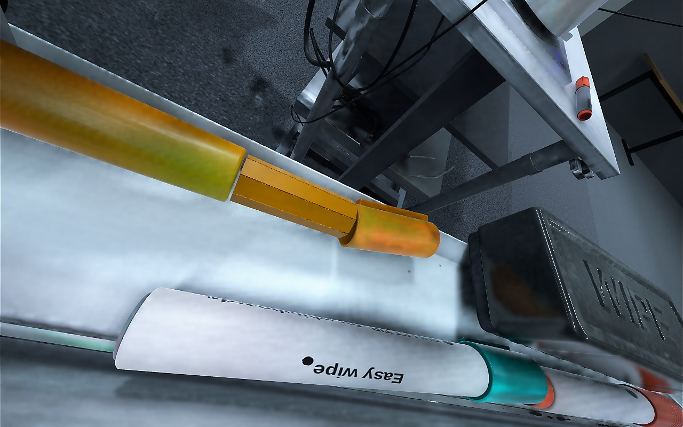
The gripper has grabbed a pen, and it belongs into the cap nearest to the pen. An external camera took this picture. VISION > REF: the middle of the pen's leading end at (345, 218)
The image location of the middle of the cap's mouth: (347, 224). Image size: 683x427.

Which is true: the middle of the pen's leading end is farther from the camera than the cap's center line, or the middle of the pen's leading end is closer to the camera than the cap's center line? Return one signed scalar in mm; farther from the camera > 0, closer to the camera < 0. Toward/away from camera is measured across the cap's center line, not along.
-3.8
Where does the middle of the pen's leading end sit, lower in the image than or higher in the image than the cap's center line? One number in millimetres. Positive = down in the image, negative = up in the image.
-1.9
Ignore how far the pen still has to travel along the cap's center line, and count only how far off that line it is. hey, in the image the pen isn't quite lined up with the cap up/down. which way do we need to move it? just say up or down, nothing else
down
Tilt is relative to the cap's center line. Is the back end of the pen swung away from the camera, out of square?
No
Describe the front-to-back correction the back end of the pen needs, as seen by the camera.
Leaning away from the camera
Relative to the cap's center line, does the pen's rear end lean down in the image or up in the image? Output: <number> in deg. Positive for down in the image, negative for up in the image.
-8
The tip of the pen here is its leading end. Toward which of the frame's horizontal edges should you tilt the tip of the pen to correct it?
Toward the top edge
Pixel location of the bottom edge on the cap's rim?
(342, 244)
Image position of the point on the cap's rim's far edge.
(339, 223)
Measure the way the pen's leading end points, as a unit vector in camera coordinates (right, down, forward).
[0.84, 0.33, 0.43]
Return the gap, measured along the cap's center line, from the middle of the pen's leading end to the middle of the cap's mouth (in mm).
2.7
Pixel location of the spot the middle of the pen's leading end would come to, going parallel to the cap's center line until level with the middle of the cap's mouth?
(352, 220)
